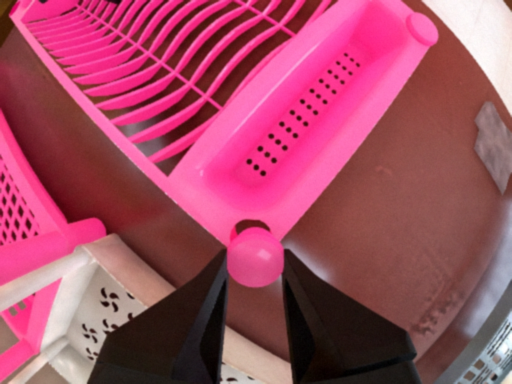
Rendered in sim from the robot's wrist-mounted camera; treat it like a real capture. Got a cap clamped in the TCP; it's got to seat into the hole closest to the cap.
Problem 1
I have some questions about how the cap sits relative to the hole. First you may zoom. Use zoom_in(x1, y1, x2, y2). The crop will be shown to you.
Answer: zoom_in(220, 200, 320, 300)
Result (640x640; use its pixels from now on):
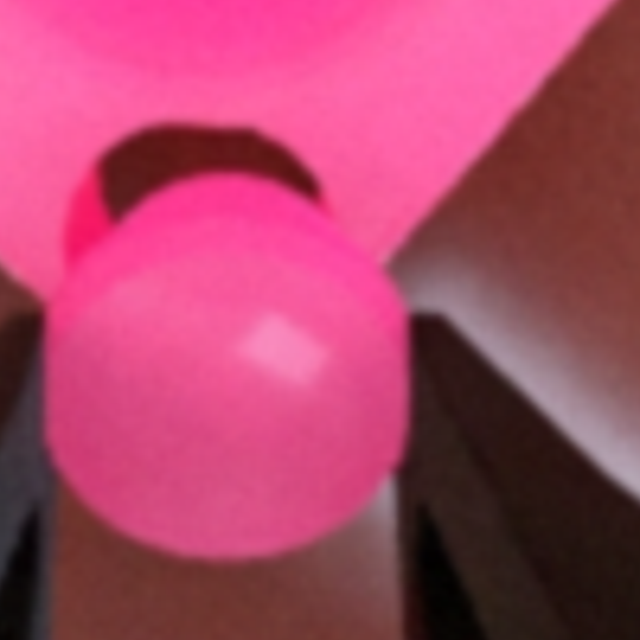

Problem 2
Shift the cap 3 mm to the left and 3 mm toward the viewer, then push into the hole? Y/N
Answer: No. Tilt the cap's tail end 11° toward the viewer, pivoting on its leading end. Then make that move, and slide it straight in.
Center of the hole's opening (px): (200, 250)
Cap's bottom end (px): (225, 291)
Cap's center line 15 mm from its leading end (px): (226, 381)
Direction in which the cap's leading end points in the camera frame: [-0.01, -0.25, 0.97]
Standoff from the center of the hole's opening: 3 mm
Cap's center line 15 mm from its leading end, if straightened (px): (223, 347)
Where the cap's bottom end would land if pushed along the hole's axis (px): (226, 281)
